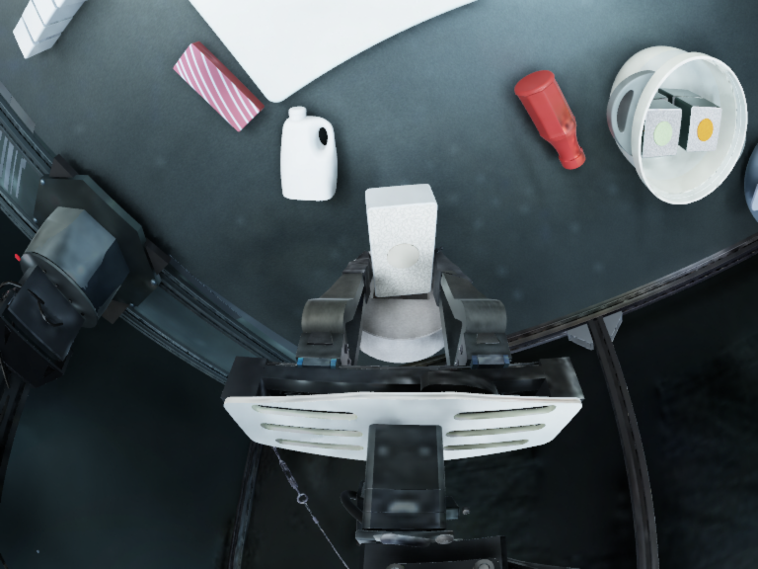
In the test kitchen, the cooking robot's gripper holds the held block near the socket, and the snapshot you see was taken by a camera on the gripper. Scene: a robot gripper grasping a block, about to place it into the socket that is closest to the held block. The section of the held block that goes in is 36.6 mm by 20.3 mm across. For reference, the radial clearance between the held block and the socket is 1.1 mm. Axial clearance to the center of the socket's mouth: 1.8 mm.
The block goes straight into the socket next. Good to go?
Not yet. Roll the block 8.1° clockwise, as seen from its tail end. Then guide it straight in.

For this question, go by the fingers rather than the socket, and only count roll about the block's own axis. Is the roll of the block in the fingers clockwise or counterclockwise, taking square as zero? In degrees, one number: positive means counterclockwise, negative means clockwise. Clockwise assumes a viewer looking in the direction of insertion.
6.8

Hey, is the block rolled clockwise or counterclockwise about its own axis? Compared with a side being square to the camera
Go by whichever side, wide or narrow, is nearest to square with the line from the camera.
Counterclockwise

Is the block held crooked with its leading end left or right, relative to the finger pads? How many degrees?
1.7° right

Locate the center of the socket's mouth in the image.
[400, 286]

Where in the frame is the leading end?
[401, 284]

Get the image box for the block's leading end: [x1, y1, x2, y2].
[373, 271, 430, 298]

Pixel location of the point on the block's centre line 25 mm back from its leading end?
[401, 257]

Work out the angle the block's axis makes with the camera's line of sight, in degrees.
42.6

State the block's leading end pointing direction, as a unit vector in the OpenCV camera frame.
[0.05, 0.68, 0.73]

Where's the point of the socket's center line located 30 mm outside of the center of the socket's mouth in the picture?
[401, 253]

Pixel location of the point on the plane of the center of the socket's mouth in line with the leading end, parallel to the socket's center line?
[401, 286]

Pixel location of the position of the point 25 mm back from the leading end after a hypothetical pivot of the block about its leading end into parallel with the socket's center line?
[402, 257]
